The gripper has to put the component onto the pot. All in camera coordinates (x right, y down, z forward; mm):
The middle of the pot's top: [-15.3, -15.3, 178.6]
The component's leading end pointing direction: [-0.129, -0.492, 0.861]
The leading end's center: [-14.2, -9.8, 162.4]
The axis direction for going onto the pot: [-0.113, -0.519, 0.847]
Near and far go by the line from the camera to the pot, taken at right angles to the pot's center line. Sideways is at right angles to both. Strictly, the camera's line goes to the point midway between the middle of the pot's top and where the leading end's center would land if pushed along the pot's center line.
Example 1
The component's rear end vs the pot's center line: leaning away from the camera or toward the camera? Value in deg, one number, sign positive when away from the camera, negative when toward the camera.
-2
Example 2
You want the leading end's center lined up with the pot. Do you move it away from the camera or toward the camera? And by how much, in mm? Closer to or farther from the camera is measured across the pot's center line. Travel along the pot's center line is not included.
away, 3.8 mm
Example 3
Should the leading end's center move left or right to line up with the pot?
right
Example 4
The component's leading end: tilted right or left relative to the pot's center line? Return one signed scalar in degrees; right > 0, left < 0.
-1
